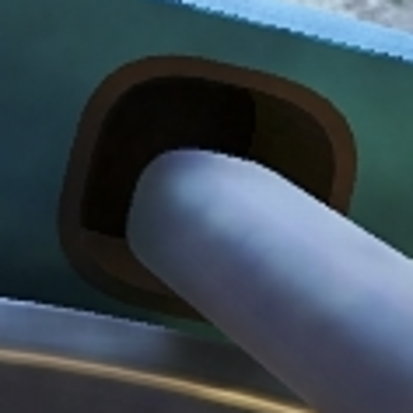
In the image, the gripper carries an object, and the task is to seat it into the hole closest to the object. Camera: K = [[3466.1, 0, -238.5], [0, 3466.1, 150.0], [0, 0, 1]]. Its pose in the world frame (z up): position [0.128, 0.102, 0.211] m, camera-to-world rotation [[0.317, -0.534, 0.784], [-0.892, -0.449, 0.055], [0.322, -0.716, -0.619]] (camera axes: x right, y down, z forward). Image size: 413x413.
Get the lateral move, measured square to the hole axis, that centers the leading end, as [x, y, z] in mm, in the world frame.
[0.7, 0.5, 1.3]
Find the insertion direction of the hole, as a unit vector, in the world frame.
[0.82, 0.22, -0.52]
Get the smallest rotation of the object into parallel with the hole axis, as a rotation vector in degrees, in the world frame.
[0, 1, 0]
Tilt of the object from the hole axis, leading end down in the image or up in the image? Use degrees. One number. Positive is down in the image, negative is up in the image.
-1
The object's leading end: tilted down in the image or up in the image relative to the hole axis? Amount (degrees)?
1° up
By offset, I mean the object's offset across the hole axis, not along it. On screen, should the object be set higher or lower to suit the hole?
higher
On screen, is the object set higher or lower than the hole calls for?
lower
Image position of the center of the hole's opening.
[207, 191]
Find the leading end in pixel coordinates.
[206, 216]
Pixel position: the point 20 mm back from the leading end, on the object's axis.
[281, 280]
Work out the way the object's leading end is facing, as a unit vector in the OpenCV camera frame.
[-0.10, -0.18, 0.98]
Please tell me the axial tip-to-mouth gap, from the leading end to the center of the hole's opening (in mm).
0.9
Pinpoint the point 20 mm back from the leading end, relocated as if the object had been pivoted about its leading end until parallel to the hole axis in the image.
[281, 274]
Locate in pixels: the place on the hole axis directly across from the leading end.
[210, 193]
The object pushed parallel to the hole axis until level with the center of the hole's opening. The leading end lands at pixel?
[203, 213]
